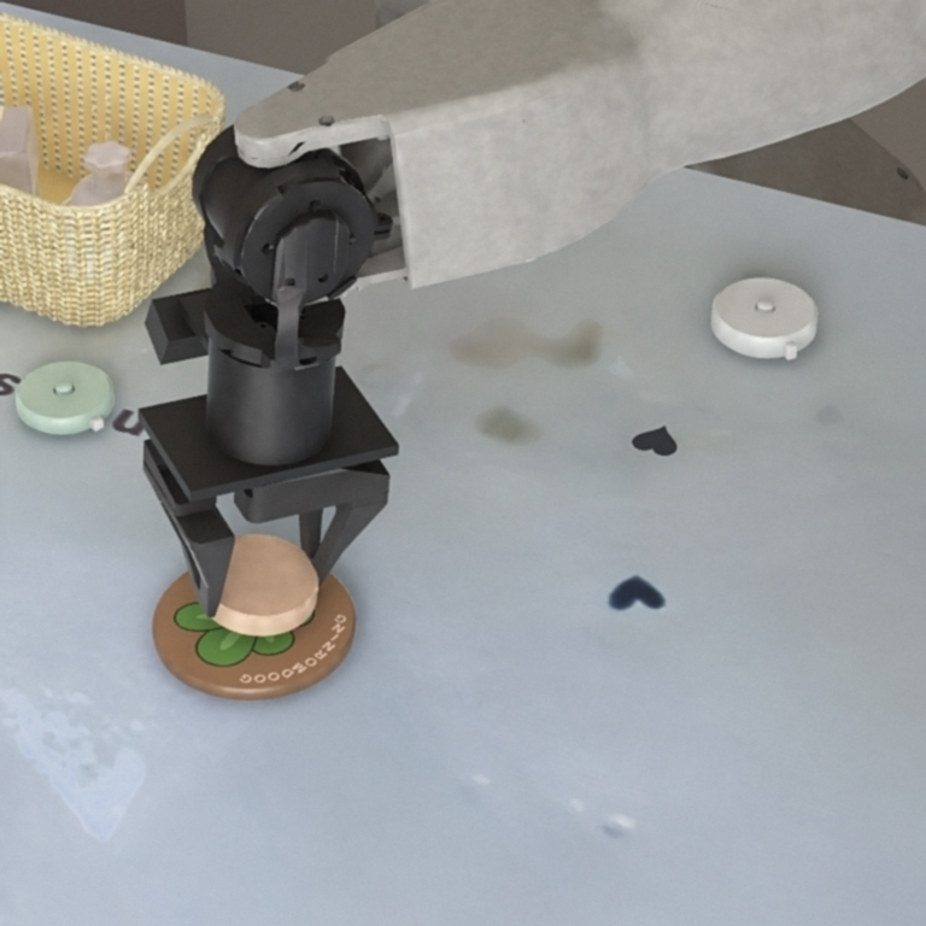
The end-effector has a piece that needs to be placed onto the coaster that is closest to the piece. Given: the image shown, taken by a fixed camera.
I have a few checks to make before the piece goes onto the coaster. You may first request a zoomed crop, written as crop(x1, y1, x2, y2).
crop(110, 420, 490, 800)
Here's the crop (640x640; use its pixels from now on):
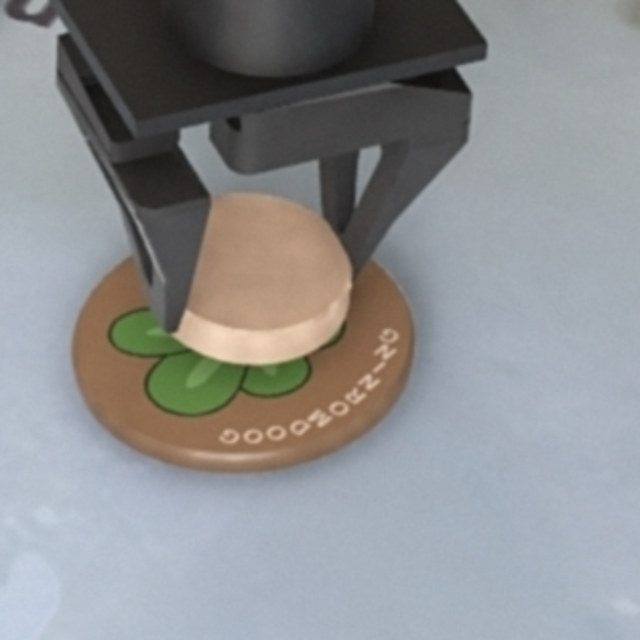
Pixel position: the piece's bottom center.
(248, 295)
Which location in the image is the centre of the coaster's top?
(243, 334)
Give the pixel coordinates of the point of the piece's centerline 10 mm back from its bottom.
(251, 271)
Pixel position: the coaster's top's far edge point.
(236, 219)
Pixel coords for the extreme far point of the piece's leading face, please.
(245, 225)
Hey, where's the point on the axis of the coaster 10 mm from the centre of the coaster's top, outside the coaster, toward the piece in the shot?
(241, 308)
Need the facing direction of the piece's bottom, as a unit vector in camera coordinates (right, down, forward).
[-0.12, 0.73, 0.67]
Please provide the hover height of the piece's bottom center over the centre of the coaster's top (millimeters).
5.8 mm
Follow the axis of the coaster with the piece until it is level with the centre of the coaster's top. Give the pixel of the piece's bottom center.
(249, 310)
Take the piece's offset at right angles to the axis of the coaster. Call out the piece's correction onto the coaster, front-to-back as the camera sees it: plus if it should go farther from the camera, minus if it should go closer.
-9.6 mm
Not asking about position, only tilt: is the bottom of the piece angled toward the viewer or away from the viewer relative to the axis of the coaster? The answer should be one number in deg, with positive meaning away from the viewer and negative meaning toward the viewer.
2.6
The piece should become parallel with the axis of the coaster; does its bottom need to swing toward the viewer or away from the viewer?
Toward
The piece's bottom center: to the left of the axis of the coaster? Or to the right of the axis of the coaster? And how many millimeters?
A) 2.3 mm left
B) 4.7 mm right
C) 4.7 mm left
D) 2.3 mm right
D
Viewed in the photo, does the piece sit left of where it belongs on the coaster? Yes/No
No
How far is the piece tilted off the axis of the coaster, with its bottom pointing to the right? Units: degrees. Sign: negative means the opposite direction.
-6.3
